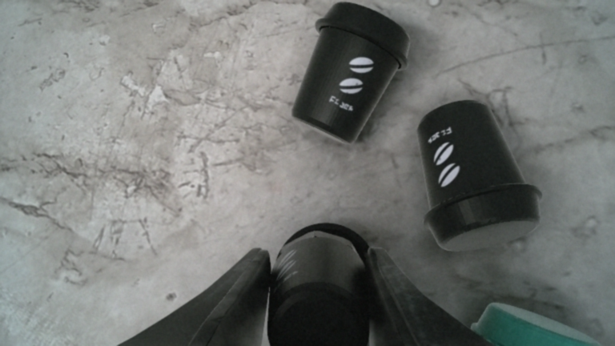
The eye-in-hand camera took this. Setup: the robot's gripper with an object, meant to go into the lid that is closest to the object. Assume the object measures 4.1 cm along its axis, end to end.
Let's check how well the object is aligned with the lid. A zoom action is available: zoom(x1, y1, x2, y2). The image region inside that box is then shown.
zoom(240, 126, 460, 346)
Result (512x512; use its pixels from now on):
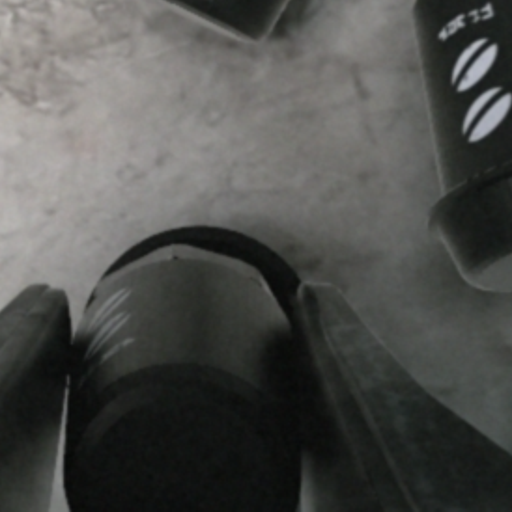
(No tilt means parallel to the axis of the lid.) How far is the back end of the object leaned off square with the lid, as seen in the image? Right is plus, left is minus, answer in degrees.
9°
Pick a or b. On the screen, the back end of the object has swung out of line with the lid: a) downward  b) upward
a
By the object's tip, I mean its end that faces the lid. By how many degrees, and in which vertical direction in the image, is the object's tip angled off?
23° up
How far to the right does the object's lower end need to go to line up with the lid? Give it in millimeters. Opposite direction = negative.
+1
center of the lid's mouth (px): [197, 349]
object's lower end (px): [185, 347]
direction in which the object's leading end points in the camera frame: [0.03, -0.15, 0.99]
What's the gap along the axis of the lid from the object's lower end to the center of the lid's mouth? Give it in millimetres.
Can't tell exactly from nearly end-on: roughly 0 to 12 mm. A look from the side would settle it.
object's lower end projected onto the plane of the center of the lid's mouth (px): [193, 349]
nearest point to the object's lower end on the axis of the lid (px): [189, 347]
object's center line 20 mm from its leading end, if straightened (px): [156, 341]
